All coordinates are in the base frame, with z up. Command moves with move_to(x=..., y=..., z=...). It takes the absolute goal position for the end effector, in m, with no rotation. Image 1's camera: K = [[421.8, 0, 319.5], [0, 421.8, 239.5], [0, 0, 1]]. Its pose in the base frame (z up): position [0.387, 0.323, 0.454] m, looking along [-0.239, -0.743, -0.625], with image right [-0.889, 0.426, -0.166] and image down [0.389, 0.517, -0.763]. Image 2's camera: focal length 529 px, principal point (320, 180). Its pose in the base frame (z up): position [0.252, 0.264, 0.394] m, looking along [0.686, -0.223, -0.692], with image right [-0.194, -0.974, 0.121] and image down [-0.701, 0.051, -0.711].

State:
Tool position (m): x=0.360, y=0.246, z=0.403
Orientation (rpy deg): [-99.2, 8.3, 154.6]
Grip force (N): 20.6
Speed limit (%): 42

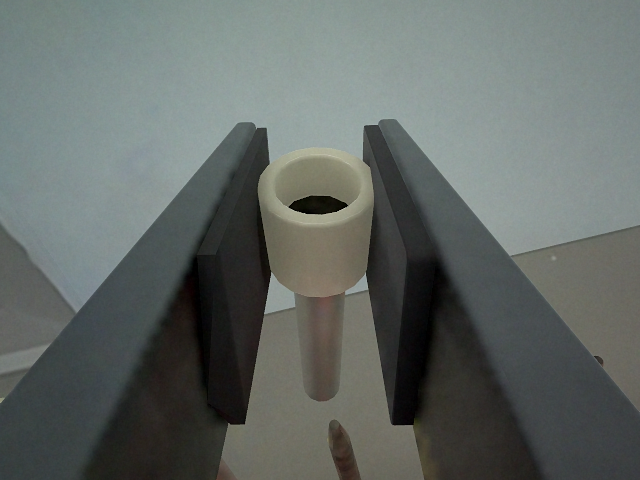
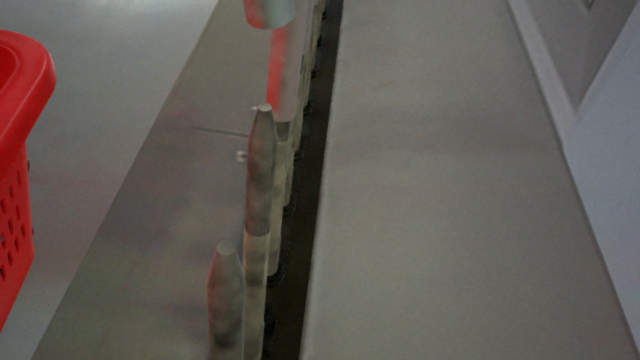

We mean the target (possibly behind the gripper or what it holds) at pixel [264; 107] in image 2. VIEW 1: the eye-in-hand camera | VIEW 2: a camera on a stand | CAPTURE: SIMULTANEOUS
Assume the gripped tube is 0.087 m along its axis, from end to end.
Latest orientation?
[-99.2, 8.3, 154.6]

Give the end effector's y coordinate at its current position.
0.246 m

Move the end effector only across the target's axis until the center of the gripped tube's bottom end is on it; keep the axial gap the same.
move_to(x=0.360, y=0.246, z=0.403)
